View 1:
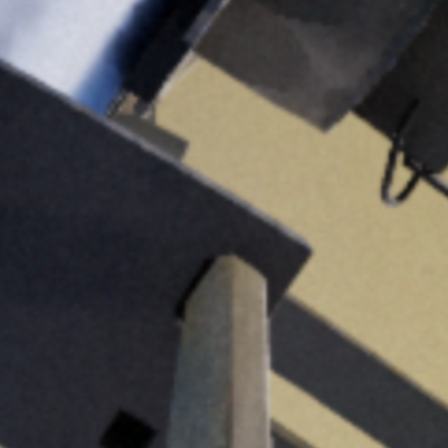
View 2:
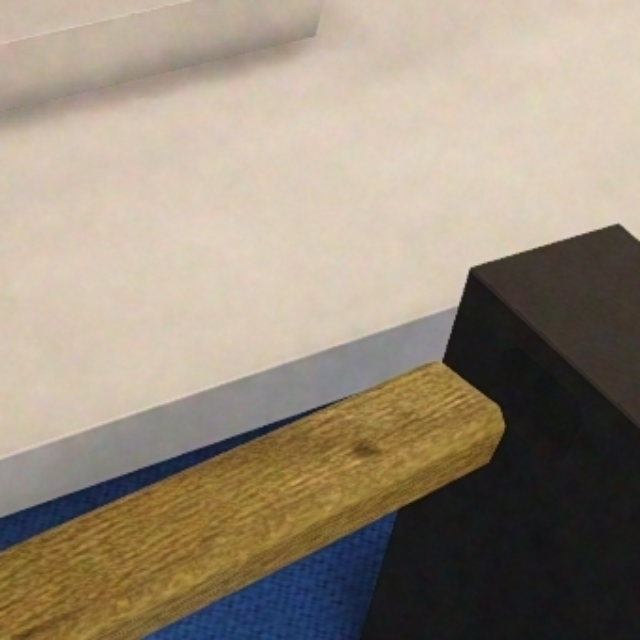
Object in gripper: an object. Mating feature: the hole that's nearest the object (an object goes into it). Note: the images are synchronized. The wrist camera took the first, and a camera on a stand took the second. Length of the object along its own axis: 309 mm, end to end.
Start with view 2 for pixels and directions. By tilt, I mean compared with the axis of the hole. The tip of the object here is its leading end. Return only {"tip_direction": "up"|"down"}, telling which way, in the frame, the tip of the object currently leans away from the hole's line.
{"tip_direction": "up"}
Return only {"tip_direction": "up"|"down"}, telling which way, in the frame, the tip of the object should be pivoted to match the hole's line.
{"tip_direction": "down"}
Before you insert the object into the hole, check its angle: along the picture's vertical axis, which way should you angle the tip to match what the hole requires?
Down
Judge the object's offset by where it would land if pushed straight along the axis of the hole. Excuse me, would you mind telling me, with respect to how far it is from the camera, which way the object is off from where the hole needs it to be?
Too far from the camera
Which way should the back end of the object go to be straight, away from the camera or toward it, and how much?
Away from the camera, 8 degrees.
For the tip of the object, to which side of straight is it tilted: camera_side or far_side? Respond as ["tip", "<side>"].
["tip", "far_side"]
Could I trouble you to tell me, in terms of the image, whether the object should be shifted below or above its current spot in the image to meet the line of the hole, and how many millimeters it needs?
Below, 3 mm
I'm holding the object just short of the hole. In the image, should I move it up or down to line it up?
down
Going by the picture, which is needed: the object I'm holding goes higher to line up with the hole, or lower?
lower
